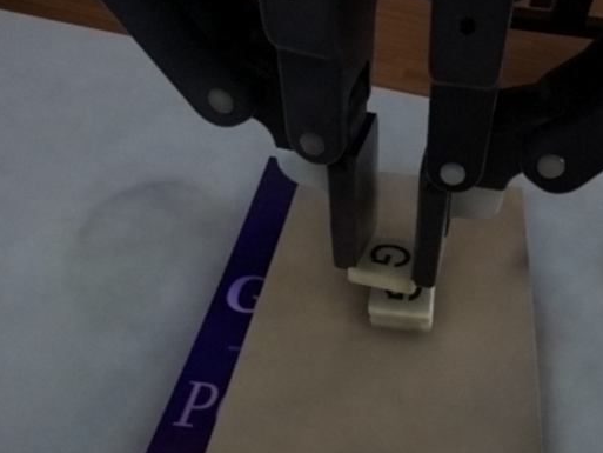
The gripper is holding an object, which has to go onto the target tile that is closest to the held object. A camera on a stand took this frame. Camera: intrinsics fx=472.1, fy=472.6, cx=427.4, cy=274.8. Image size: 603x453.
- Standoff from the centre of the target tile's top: 9.8 mm
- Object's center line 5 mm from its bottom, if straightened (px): [388, 257]
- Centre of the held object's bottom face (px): [387, 268]
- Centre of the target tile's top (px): [403, 285]
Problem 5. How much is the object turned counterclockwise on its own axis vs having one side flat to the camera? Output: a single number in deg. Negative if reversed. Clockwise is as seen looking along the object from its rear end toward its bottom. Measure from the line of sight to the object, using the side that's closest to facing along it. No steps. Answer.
-10.6
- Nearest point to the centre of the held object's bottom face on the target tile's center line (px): [404, 266]
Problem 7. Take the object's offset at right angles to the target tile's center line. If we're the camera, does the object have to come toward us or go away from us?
away from us
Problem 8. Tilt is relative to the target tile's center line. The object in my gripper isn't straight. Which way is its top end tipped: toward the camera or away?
Away from the camera.
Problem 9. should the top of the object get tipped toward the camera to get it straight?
yes
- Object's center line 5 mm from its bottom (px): [389, 254]
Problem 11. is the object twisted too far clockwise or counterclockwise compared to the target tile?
clockwise
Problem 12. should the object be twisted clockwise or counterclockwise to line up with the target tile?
counterclockwise
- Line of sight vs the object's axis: 52.2 deg
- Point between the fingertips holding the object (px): [390, 254]
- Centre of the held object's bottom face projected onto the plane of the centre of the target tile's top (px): [386, 287]
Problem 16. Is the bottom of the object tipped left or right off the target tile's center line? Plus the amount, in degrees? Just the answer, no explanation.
Left, 1.7 deg
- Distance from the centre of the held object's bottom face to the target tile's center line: 5.1 mm
